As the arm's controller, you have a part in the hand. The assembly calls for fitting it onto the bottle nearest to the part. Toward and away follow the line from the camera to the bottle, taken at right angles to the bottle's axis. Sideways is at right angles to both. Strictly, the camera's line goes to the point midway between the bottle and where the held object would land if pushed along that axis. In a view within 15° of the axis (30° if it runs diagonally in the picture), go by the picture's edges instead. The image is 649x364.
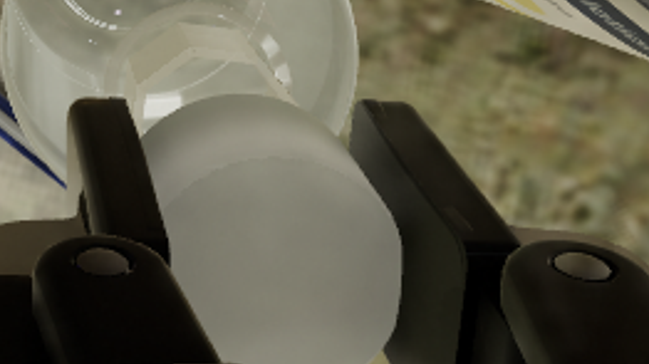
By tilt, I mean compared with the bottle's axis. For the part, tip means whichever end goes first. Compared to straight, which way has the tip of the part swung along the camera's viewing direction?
Toward the camera

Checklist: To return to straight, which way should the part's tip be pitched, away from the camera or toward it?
The tip should be pitched 5.7° away from the camera.

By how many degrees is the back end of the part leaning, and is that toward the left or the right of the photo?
1.6°, toward the right.

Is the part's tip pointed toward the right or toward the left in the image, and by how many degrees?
Toward the left, 1.6°

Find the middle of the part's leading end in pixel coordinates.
(236, 211)

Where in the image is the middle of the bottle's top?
(213, 128)

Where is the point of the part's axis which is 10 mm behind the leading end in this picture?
(254, 249)

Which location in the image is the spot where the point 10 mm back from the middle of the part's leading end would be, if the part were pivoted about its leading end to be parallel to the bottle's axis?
(248, 242)

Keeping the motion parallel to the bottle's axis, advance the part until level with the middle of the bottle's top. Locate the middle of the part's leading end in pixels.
(205, 137)
